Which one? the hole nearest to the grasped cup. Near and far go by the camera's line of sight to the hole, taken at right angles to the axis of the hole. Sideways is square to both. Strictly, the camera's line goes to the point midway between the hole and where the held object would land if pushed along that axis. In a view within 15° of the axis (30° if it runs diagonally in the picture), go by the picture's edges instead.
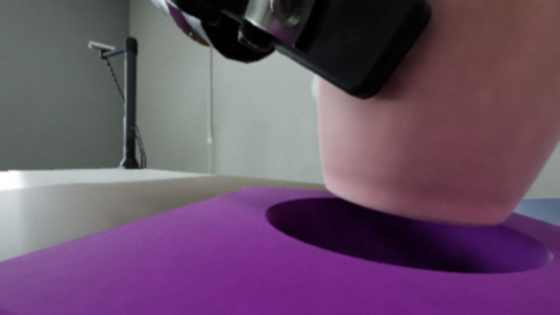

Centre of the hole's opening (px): [374, 217]
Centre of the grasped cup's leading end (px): [399, 198]
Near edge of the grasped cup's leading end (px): [401, 218]
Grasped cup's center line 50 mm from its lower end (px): [425, 54]
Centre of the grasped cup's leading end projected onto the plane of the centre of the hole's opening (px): [398, 209]
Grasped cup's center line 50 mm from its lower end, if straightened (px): [405, 59]
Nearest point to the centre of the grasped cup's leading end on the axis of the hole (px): [374, 203]

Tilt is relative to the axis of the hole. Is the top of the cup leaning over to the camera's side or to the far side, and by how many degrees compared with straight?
To the camera's side, 3 degrees.

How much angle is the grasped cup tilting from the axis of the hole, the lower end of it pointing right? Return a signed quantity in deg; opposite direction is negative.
-7

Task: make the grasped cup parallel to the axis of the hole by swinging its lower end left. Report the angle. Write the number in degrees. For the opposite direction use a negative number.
-7

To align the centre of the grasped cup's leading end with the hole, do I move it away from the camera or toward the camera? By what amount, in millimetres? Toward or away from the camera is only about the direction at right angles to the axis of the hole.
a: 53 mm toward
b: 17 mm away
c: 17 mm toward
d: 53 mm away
c

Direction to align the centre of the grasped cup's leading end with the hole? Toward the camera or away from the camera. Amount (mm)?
Toward, 17 mm
